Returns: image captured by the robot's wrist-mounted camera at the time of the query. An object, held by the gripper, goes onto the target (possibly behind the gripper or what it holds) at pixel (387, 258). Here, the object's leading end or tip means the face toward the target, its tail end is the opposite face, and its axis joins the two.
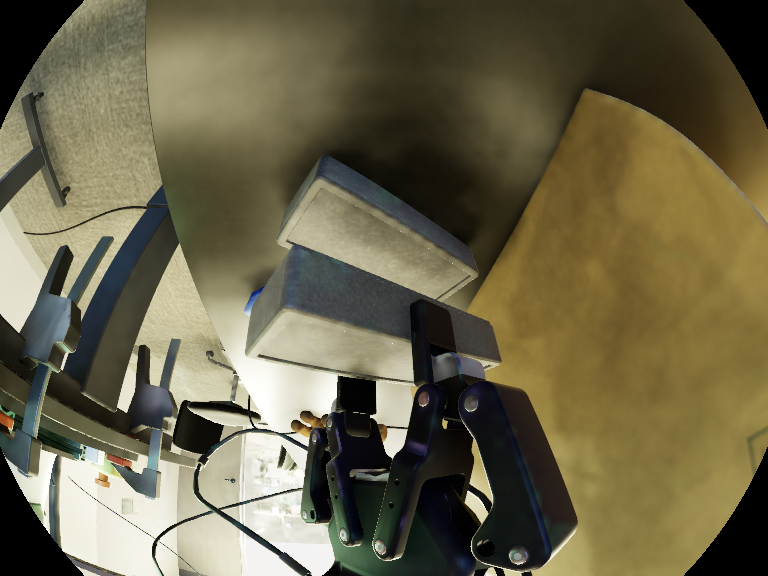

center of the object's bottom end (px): (386, 314)
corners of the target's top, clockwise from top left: (318, 173), (482, 274), (428, 311), (273, 243)
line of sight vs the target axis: 46°
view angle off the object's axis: 62°
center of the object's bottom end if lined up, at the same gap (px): (393, 314)
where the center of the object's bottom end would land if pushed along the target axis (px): (381, 259)
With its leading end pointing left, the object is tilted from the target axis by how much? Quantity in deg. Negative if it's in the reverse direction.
0
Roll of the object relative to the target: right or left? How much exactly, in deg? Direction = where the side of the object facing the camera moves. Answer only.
0°
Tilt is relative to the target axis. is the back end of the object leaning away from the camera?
yes
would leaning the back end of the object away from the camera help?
no
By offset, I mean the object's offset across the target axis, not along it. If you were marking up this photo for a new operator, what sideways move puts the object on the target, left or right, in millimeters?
Right, 4 mm
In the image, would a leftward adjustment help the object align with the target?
No
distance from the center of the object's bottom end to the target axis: 4 mm
